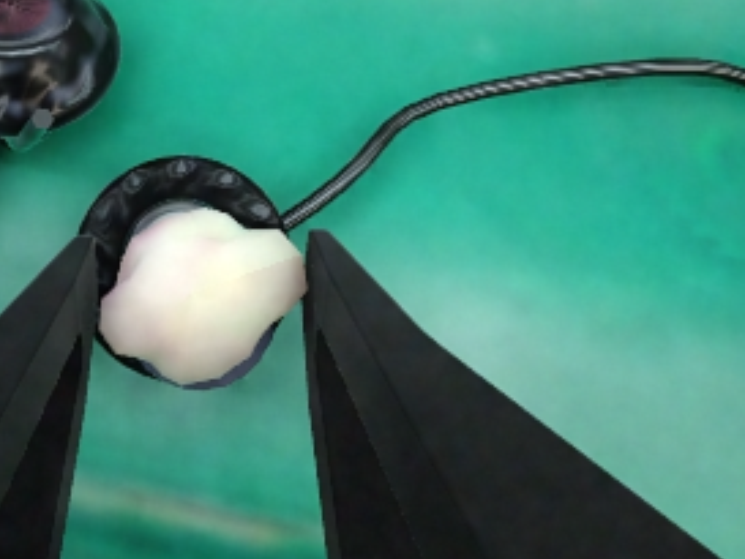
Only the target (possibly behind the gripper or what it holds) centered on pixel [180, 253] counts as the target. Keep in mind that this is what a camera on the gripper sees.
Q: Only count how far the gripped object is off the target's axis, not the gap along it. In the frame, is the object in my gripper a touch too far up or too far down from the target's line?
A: down

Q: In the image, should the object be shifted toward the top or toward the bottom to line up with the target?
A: Toward the top

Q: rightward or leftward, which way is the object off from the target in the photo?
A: rightward

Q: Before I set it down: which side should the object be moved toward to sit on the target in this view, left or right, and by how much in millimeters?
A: Left, 3.0 millimeters
